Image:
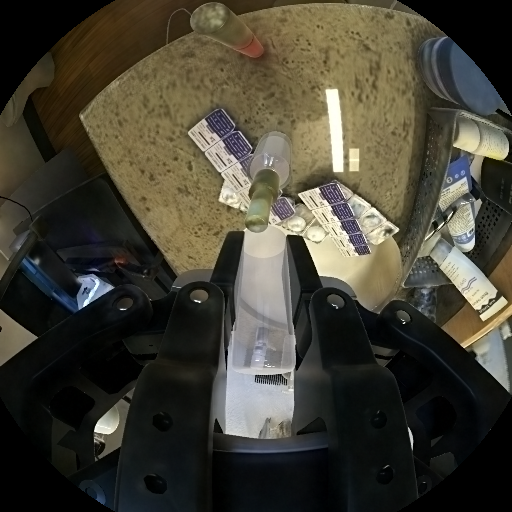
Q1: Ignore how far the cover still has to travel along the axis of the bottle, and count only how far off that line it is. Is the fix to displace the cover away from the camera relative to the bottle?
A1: Yes
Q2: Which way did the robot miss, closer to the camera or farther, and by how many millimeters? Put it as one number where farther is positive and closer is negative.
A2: -3 mm
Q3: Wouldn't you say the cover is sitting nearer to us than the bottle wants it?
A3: Yes
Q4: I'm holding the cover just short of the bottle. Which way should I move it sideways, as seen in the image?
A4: Left.
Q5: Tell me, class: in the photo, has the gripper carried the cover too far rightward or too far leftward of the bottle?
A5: It has carried it too far rightward.
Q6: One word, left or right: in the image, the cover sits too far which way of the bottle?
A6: right
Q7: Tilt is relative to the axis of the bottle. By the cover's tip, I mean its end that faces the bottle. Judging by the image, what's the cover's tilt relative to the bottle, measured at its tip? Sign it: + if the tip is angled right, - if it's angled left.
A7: -8°
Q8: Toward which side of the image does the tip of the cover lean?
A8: Left
